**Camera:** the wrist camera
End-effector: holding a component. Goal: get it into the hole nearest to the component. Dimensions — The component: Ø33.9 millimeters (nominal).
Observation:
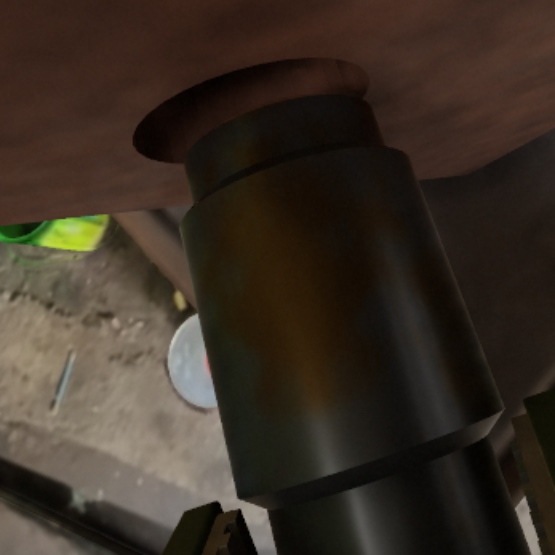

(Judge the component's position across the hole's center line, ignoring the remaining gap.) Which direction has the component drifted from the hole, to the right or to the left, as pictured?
It has drifted to the right.

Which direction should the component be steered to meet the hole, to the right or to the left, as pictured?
It should be steered to the left.

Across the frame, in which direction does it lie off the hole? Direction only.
right

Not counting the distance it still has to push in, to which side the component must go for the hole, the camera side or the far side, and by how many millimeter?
To the far side, 1.7 mm.

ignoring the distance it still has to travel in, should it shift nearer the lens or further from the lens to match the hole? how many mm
further from the lens, 1.7 mm

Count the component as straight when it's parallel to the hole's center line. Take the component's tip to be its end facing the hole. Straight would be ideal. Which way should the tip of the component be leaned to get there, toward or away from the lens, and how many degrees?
Toward the lens, 2°

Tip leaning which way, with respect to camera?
Away from the camera.

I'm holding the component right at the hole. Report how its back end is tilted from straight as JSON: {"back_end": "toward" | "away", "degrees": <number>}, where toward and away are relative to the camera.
{"back_end": "toward", "degrees": 2}
